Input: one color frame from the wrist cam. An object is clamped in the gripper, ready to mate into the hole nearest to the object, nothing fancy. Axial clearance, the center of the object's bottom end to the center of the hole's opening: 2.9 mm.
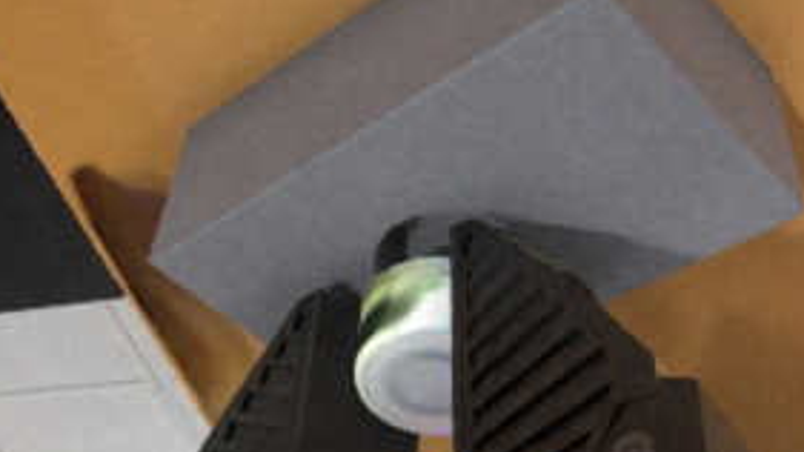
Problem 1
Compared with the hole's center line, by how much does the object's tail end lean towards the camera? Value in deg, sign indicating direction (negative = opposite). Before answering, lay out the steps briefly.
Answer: If it were straight, the object would be seen about 51° from end-on
It's seen about 45° from end-on
Its tail end leans 51 - 45 = 6° closer to the camera, so its leading end points farther from the camera
Final answer: 6
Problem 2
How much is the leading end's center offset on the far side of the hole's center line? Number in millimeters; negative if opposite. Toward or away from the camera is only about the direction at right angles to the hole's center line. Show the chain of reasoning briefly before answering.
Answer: Leading end at x=439, y=308, hole at x=454, y=266
Gap along the axis ≈ 2.9 mm
Pushed straight in, it lands at x=440, y=293
Its miss has a component of 27.7 px farther from the camera
Scale that way ≈ 4.33 px/mm
Offset = 27.7 / 4.33 = 6.4 mm
Final answer: 6.4
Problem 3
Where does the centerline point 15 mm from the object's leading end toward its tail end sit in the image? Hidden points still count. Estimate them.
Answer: x=436, y=385
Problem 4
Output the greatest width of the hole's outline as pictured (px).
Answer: 162 px
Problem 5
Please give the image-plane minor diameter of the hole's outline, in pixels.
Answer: 106 px
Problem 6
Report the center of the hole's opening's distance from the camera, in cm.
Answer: 17.6 cm
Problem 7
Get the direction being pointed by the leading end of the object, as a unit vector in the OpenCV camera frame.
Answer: [0.07, -0.59, 0.80]
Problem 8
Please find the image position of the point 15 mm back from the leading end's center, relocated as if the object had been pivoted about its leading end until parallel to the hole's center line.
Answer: x=434, y=392
